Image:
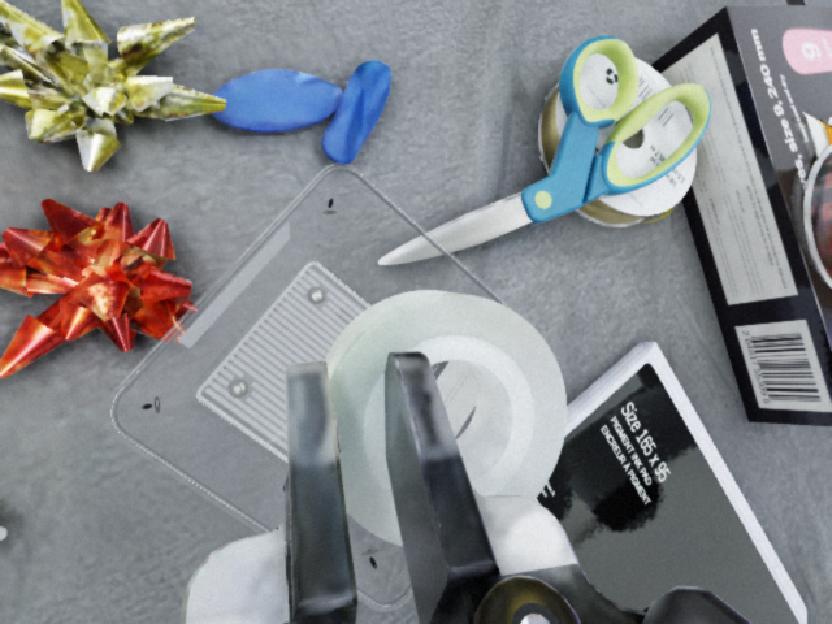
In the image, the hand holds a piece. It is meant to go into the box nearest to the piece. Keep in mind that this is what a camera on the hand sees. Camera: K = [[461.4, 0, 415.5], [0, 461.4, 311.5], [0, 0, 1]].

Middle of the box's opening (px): (367, 377)
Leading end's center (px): (426, 399)
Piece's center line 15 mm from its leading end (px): (445, 418)
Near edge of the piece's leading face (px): (315, 388)
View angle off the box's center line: 14.1 degrees

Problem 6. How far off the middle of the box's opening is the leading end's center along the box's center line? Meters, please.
Can't tell exactly from nearly end-on: probably 0.0190 to 0.0340 m. A look from the side would help.
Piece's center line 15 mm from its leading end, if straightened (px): (451, 403)
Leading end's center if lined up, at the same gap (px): (396, 378)
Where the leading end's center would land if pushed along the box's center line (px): (391, 394)

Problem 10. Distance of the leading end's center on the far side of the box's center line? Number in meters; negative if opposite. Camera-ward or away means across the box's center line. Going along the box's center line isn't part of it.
+0.0079

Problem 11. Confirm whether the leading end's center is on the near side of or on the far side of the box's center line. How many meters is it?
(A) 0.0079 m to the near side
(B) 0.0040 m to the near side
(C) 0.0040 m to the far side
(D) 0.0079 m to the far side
D

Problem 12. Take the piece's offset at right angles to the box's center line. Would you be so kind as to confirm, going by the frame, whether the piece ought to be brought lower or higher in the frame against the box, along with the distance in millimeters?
Higher, 4.3 mm

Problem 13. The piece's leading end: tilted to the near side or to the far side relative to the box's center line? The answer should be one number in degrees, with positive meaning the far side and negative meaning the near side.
+4.0

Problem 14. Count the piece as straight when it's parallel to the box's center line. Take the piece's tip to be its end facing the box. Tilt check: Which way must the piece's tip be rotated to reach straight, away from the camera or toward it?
The tip must be rotated 4.0° toward the camera.
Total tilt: 13.4 degrees
